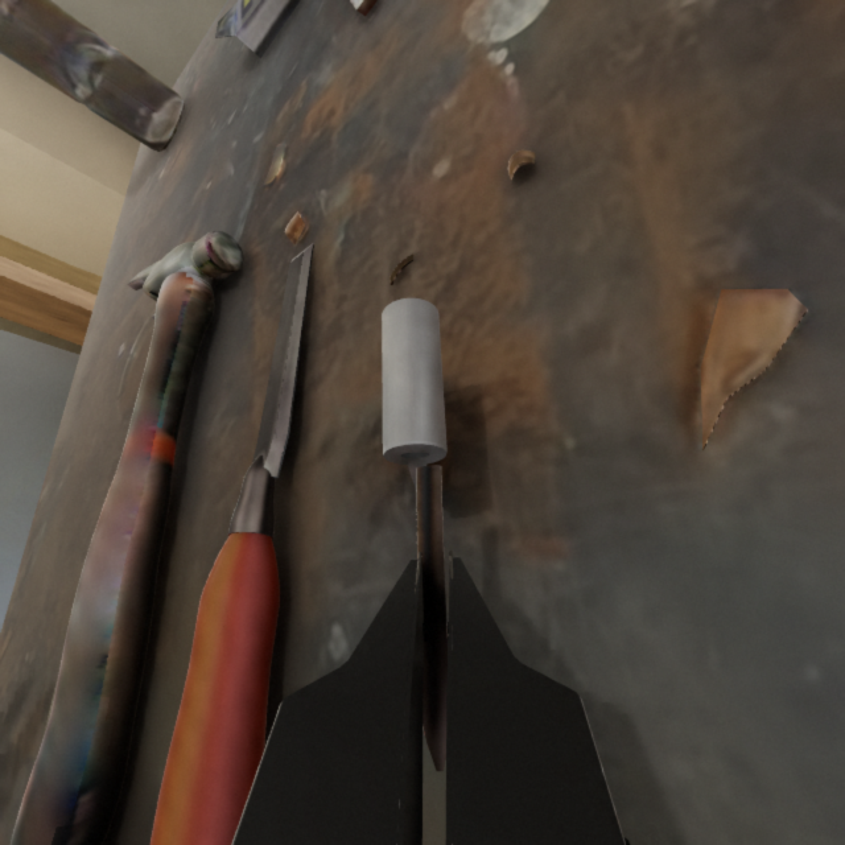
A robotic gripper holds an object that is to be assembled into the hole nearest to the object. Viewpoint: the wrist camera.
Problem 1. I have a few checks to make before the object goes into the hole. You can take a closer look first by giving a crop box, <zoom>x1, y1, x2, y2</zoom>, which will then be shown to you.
<zoom>280, 400, 550, 670</zoom>
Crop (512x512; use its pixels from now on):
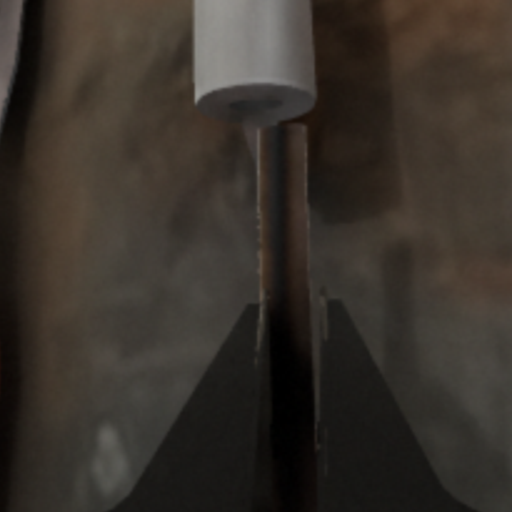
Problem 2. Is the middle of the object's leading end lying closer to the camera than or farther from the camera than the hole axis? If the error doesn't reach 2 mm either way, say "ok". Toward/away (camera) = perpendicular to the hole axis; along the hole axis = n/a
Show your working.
Leading end at (281, 126), hole at (255, 104)
Gap along the axis ≈ 4.3 mm
Pushed straight in, it lands at (279, 84)
Its miss has a component of 19.2 px closer to the camera
Scale that way ≈ 3.42 px/mm
Offset = 19.2 / 3.42 = 5.6 mm
=> Closer
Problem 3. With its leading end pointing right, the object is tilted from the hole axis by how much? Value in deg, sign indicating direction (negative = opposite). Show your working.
Leading end at (281, 126)
30 mm back along its center line: (294, 473)
If it were straight, that would be at (296, 474)
The difference has a component of 1.8 px left
At about 12.03 px/mm, that's 1.8 / 12.03 = 0.1 mm
Its back end leans asin(0.1 / 30) = 0° that way
=> 0
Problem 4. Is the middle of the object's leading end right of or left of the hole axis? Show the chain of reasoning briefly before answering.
Leading end at (281, 126), hole at (255, 104)
Gap along the axis ≈ 4.3 mm
Pushed straight in, it lands at (279, 84)
Its miss has a component of 24.4 px right
Scale that way ≈ 9.96 px/mm
Offset = 24.4 / 9.96 = 2.4 mm
=> Right
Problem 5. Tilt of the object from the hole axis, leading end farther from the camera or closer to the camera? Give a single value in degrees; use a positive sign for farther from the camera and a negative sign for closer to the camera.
-2
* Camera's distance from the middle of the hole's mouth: 9.4 cm
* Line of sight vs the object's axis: 74 degrees
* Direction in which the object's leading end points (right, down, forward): [-0.03, -0.93, 0.37]
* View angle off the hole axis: 71 degrees
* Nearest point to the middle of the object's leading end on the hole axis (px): (257, 144)
